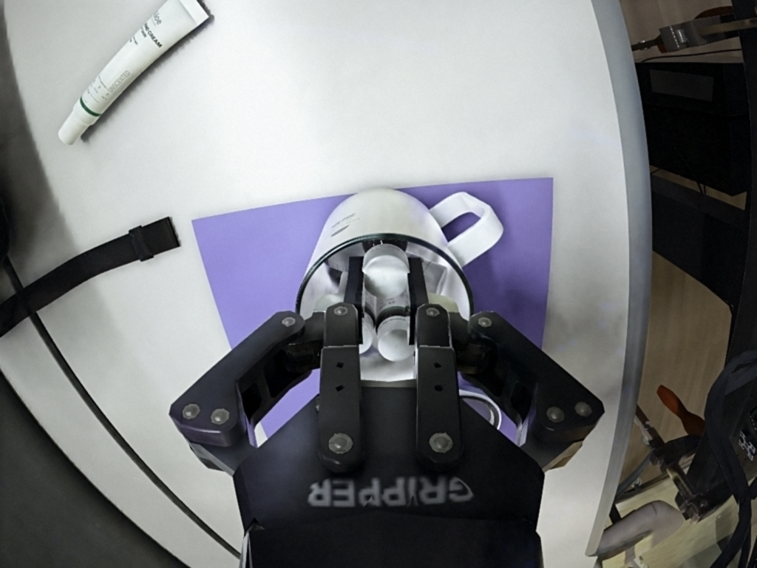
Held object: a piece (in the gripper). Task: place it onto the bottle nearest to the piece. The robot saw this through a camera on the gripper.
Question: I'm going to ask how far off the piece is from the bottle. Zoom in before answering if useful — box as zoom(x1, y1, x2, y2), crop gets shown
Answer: zoom(340, 200, 440, 300)
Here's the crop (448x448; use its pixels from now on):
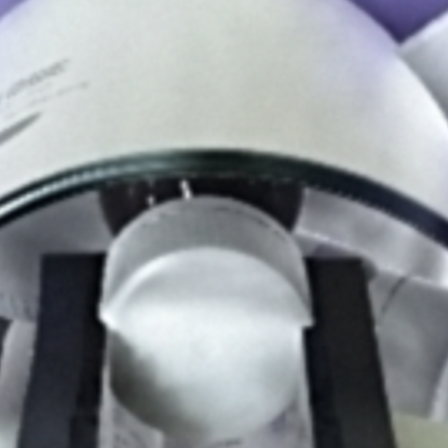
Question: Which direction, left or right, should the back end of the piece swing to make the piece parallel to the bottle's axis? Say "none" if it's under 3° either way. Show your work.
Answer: Leading end at (203, 292)
10 mm back along its center line: (205, 333)
If it were straight, that would be at (206, 332)
The difference has a component of 1.3 px left
At about 10.26 px/mm, that's 1.3 / 10.26 = 0.1 mm
Its back end leans asin(0.1 / 10) = 1° that way, so its leading end points right
So: none
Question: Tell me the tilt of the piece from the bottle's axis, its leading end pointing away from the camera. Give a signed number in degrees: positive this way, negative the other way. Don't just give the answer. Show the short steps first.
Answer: Leading end at (203, 292)
10 mm back along its center line: (205, 333)
If it were straight, that would be at (206, 332)
The difference has a component of 1.0 px away from the camera
At about 9.29 px/mm, that's 1.0 / 9.29 = 0.1 mm
Its back end leans asin(0.1 / 10) = 1° that way, so its leading end points toward the camera
So: -1
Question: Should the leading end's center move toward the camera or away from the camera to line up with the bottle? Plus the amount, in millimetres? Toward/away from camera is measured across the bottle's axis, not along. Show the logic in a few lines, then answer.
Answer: Leading end at (203, 292), bottle at (204, 215)
Gap along the axis ≈ 10.8 mm
Pushed straight on, it lands at (201, 254)
Its miss has a component of 39.0 px away from the camera
Scale that way ≈ 8.58 px/mm
Offset = 39.0 / 8.58 = 4.5 mm
So: Toward, 4.5 mm
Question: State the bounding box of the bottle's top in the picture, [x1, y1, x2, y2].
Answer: [129, 144, 279, 283]
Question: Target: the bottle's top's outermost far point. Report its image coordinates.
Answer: (209, 283)
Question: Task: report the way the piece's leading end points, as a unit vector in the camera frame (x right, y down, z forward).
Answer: [0.00, -0.44, 0.90]
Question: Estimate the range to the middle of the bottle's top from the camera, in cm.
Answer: 18.6 cm
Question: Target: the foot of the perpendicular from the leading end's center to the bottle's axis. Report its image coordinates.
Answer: (207, 251)
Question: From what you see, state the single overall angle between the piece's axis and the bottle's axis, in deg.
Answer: 1°
